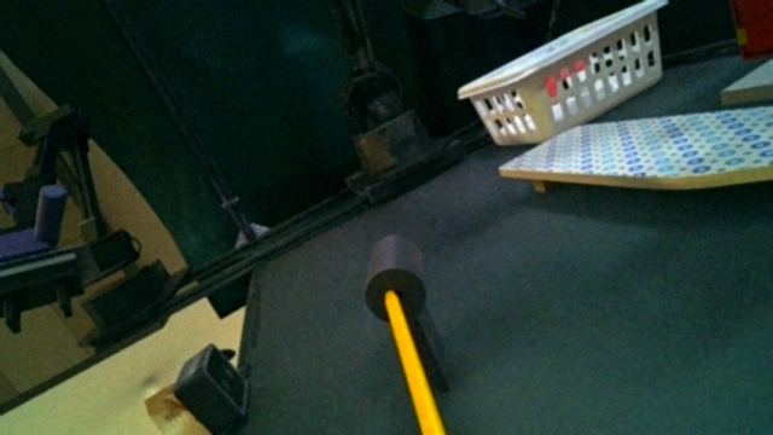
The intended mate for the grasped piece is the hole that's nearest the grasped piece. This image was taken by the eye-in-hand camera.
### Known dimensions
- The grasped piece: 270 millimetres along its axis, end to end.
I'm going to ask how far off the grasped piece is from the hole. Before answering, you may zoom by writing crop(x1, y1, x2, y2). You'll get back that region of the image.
crop(320, 210, 450, 340)
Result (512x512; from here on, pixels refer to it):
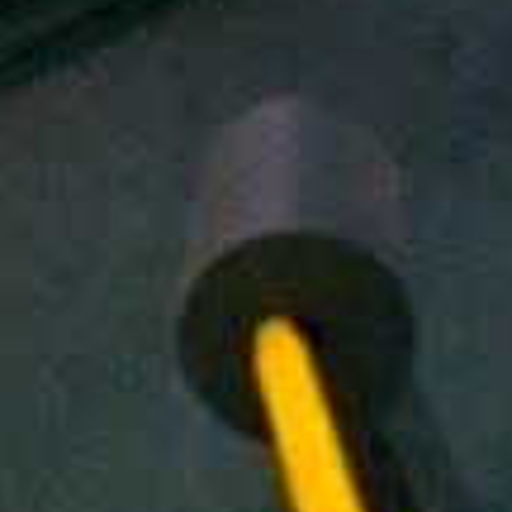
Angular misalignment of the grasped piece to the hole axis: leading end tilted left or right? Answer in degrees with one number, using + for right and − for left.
-10
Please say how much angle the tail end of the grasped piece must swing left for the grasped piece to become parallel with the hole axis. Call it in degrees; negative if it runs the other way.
10
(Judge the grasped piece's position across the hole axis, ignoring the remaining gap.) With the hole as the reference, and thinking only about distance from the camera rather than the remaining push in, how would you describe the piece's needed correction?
Further from the camera
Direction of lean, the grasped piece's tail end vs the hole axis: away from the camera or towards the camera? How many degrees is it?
1° away
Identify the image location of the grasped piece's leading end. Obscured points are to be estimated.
(270, 324)
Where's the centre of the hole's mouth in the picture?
(295, 341)
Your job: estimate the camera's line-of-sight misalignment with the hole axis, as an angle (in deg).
27
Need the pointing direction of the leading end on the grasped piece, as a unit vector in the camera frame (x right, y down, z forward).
[-0.14, -0.30, 0.94]
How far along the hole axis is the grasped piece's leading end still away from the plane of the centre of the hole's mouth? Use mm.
1 mm
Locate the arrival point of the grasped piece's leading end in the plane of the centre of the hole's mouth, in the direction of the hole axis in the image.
(270, 319)
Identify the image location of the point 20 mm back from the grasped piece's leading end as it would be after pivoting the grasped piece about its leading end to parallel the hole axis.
(266, 401)
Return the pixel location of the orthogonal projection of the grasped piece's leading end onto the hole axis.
(295, 345)
